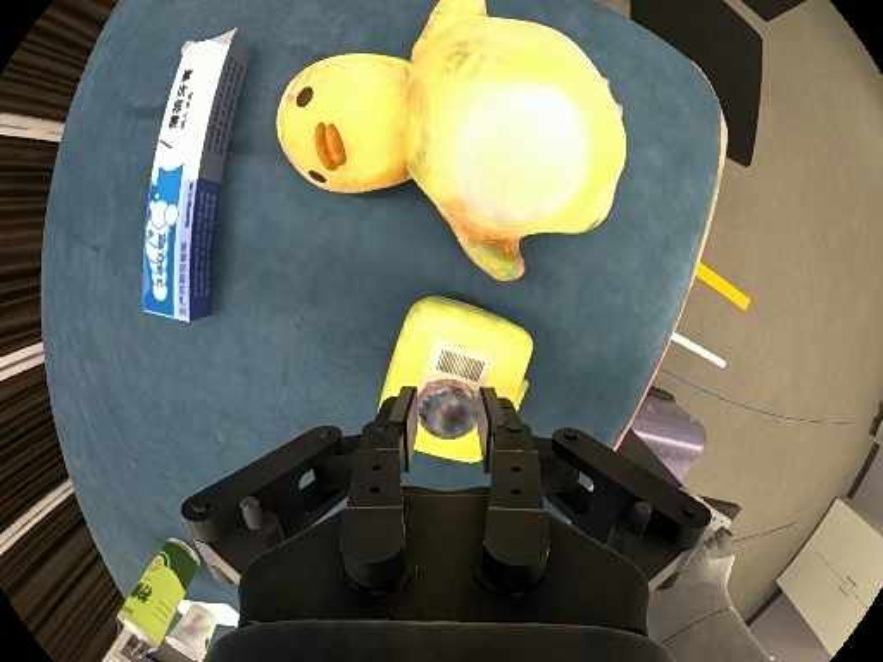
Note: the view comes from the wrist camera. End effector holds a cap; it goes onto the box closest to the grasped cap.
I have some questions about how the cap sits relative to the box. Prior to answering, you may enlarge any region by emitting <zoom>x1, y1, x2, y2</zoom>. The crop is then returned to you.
<zoom>320, 260, 570, 510</zoom>
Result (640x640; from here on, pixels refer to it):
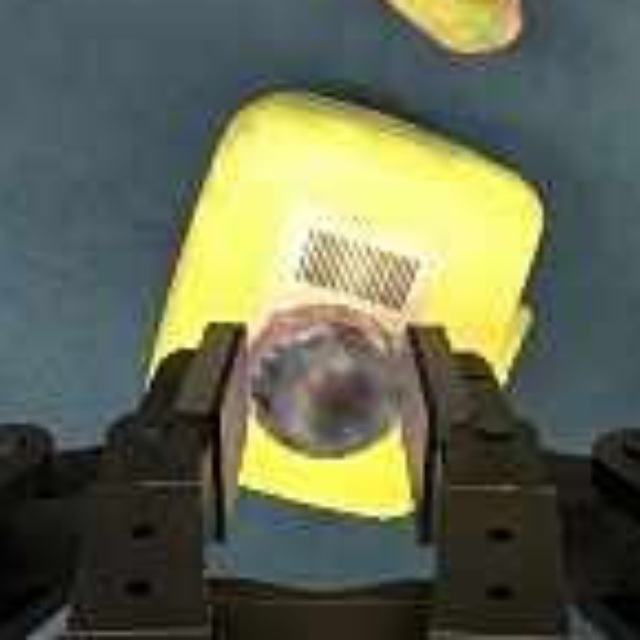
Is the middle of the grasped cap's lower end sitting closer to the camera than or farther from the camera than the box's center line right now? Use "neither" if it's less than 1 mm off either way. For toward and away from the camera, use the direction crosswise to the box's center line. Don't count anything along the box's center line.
closer
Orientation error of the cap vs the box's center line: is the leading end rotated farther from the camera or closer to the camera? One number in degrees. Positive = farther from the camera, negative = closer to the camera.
-4.0
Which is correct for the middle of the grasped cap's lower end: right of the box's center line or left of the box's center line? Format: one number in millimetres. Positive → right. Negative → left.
-2.2
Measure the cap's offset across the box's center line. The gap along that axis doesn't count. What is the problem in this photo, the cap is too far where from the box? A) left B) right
A
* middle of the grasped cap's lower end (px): (324, 373)
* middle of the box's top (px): (335, 339)
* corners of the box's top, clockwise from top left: (252, 135), (527, 224), (405, 509), (158, 439)
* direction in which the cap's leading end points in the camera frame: [0.03, -0.30, 0.95]
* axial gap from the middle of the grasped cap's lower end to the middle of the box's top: 29.1 mm
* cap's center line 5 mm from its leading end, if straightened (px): (324, 385)
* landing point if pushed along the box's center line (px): (323, 312)
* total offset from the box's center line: 6.7 mm
